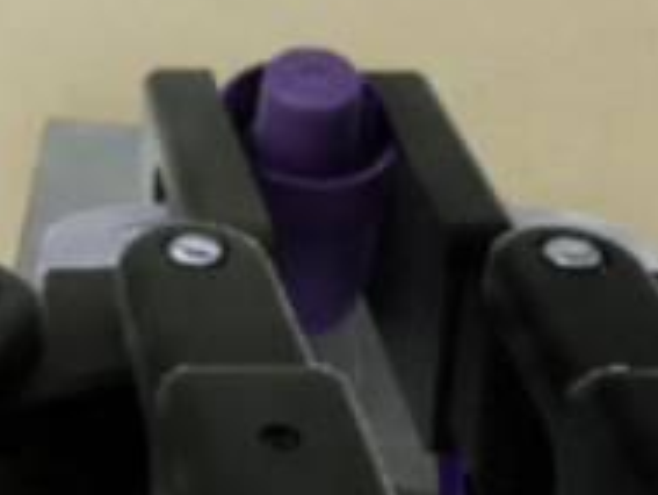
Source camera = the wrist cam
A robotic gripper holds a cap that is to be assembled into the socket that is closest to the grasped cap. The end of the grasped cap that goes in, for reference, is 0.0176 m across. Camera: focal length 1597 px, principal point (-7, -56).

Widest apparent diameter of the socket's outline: 182 px
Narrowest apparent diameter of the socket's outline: 131 px
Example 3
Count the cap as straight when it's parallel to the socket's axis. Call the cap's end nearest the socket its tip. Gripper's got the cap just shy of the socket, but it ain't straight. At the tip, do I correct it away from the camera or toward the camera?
Toward
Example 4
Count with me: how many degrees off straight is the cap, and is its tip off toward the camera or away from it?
5 degrees, away from the camera.
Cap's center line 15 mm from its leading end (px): (299, 179)
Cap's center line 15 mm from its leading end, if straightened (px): (299, 170)
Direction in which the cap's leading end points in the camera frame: [0.01, 0.80, 0.60]
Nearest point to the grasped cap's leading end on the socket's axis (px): (280, 281)
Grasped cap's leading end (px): (284, 279)
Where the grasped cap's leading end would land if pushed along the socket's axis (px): (274, 352)
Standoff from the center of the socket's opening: 10.9 mm
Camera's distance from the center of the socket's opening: 18.3 cm
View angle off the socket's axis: 44°
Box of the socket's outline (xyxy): [181, 290, 361, 424]
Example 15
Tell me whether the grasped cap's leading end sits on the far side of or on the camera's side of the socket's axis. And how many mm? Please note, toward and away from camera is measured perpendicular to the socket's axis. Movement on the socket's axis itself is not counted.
0.3 mm to the far side
